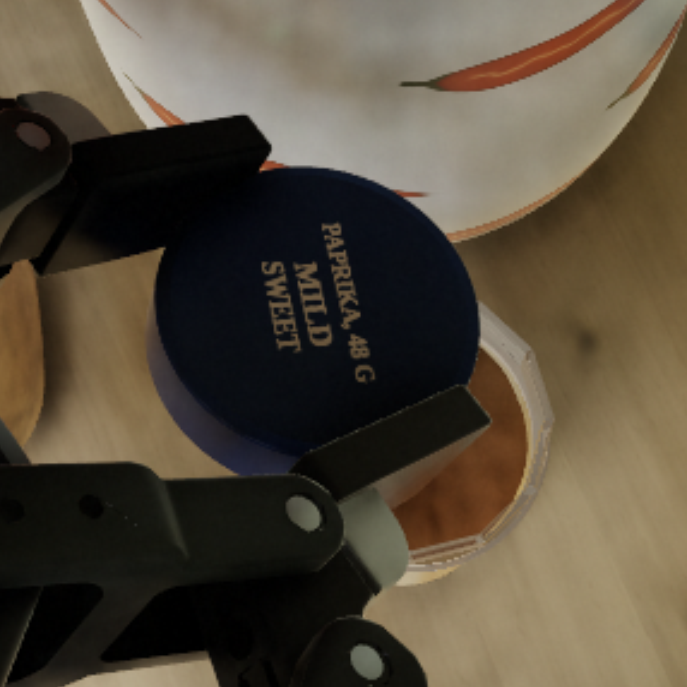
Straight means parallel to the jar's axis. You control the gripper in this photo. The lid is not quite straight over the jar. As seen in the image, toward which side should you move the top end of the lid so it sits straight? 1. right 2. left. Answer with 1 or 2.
2
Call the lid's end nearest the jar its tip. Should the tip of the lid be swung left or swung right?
It should be swung right.
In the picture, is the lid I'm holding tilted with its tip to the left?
Yes
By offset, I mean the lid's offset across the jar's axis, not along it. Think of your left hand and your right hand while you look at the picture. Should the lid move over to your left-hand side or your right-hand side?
It should move over to the right-hand side.
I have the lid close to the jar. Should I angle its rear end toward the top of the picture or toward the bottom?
Bottom
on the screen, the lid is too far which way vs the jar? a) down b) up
b
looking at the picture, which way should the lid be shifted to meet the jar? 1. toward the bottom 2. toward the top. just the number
1
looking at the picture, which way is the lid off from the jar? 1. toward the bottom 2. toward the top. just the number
2
